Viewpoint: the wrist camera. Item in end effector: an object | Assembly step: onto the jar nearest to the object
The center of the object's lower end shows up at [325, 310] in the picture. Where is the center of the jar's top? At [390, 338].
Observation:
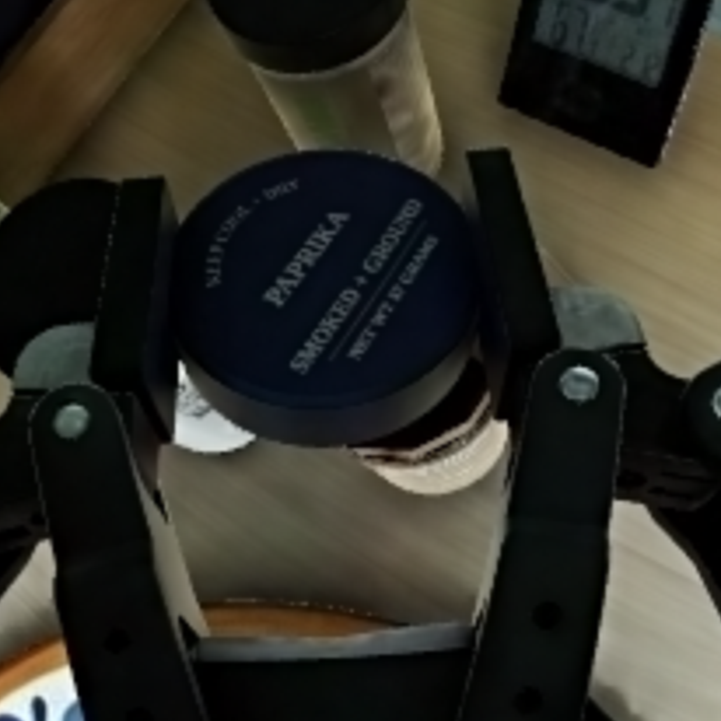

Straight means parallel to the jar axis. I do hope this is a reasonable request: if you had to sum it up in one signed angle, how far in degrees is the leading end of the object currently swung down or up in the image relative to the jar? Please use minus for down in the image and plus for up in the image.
-15.8°
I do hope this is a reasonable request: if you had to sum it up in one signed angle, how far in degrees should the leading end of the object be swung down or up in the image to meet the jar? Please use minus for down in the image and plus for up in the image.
+15.8°
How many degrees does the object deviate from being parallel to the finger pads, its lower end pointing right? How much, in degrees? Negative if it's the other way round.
-0.1
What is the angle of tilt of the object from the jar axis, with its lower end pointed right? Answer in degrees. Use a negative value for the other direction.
-9.5
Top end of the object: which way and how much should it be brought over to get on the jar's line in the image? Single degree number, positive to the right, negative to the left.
-9.5°
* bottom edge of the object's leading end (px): [327, 448]
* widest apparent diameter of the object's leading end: 303 px
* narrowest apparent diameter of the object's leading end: 251 px
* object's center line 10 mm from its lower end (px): [321, 275]
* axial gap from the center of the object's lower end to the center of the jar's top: 24 mm
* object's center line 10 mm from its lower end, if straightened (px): [311, 291]
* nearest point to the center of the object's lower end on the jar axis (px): [367, 300]
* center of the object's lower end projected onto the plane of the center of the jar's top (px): [353, 346]
